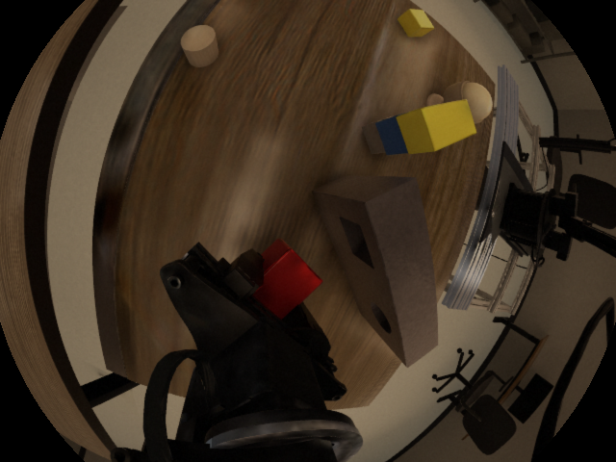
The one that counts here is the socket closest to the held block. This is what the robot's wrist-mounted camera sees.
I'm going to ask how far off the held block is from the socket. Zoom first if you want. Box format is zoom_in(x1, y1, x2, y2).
zoom_in(230, 130, 440, 340)
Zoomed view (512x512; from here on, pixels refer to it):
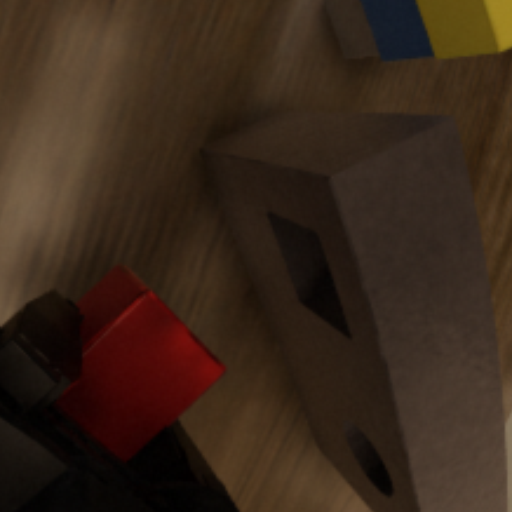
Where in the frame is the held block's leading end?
[172, 312]
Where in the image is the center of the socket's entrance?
[307, 272]
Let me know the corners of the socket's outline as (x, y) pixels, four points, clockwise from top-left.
[265, 209], [317, 232], [352, 341], [299, 302]
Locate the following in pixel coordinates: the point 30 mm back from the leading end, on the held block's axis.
[89, 391]
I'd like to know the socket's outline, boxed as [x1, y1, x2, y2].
[265, 209, 352, 341]
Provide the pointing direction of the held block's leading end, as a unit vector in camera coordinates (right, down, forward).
[0.72, -0.68, 0.13]
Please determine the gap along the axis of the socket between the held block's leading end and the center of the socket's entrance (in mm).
37.3 mm
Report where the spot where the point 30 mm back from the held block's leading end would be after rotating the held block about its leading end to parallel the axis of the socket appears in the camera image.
[69, 363]
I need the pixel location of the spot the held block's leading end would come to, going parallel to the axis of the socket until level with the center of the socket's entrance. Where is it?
[295, 249]
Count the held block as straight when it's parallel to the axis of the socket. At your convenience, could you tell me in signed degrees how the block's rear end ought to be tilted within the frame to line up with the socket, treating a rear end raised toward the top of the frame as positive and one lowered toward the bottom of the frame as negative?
+17°
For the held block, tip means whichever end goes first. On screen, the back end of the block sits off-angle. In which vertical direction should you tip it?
Up
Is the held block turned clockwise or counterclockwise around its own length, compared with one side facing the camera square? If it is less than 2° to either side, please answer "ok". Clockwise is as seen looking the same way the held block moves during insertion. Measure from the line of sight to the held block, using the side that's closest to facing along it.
Clockwise
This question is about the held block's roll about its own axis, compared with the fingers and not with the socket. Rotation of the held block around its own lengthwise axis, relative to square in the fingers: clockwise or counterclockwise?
Clockwise
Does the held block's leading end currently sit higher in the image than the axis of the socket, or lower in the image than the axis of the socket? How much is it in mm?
Higher, 7.0 mm
